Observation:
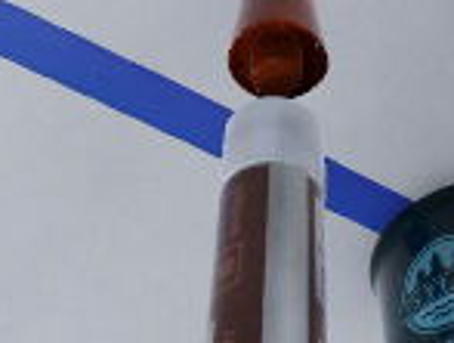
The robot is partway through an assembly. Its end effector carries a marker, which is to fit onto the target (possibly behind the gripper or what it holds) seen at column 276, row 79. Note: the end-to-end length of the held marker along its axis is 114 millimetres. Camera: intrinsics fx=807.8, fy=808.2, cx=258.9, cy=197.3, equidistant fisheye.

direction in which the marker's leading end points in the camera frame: [0.04, -0.70, 0.71]
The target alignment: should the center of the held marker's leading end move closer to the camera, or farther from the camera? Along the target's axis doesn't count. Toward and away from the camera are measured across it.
closer
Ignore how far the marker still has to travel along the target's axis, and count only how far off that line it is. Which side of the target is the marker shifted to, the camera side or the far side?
The far side, 8 mm.
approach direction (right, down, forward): [0.03, -0.69, 0.72]
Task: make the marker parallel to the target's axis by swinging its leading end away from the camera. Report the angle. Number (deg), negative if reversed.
0.8
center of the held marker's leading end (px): (274, 135)
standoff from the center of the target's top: 6 mm
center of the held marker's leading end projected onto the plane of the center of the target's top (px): (274, 115)
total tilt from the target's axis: 1.1°
